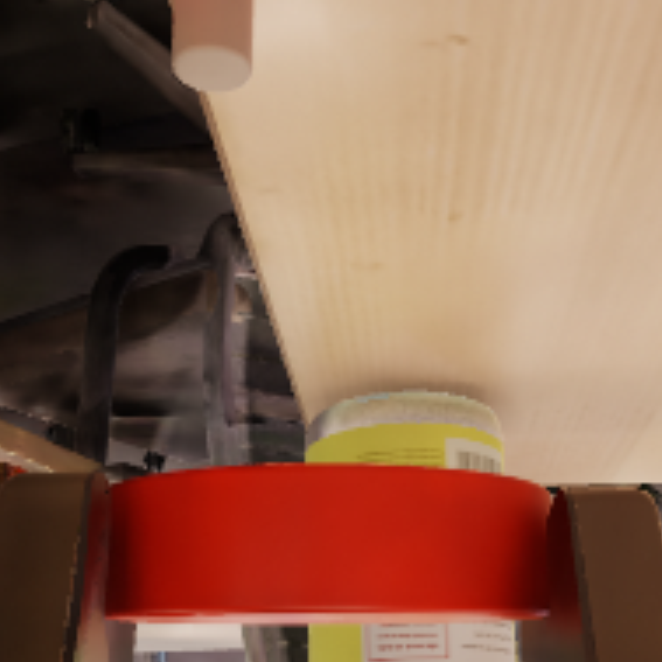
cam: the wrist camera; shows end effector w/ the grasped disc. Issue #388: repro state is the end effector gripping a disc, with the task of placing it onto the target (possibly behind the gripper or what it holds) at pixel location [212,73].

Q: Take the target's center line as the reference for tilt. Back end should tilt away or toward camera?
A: toward

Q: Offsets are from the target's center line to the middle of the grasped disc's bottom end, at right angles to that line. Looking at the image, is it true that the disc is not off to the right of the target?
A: No

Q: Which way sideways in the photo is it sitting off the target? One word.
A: right

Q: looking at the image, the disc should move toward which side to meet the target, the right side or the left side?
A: the left side

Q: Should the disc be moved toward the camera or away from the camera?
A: toward the camera

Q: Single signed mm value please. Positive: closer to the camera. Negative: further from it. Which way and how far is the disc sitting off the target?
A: -4
